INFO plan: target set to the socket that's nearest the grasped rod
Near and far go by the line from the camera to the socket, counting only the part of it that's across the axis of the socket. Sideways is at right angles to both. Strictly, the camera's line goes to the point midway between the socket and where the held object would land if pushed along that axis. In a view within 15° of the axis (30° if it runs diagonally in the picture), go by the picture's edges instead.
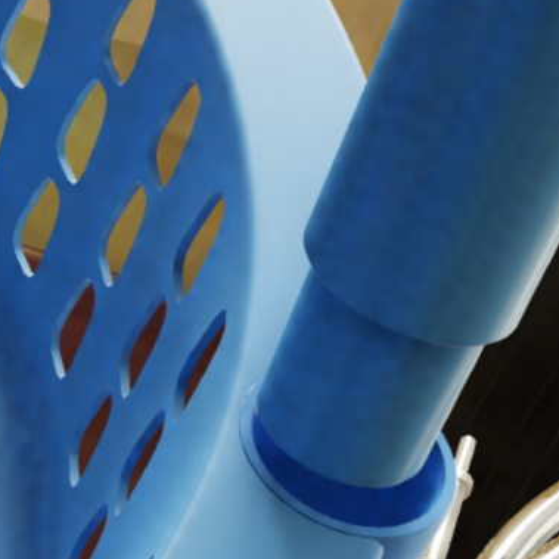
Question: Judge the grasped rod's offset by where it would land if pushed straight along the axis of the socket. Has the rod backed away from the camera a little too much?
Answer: No

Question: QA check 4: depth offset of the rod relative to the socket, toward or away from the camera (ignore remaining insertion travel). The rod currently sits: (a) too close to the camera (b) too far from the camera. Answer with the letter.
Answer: a

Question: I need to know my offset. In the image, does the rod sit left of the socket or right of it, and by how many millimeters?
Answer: Left of it, 2 mm

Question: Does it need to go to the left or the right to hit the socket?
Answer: right

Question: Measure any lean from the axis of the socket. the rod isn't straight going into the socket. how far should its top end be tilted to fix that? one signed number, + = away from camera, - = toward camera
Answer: -10.2°

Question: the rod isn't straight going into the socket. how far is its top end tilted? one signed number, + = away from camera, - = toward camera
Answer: +10.2°

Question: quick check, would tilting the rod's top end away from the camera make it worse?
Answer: yes
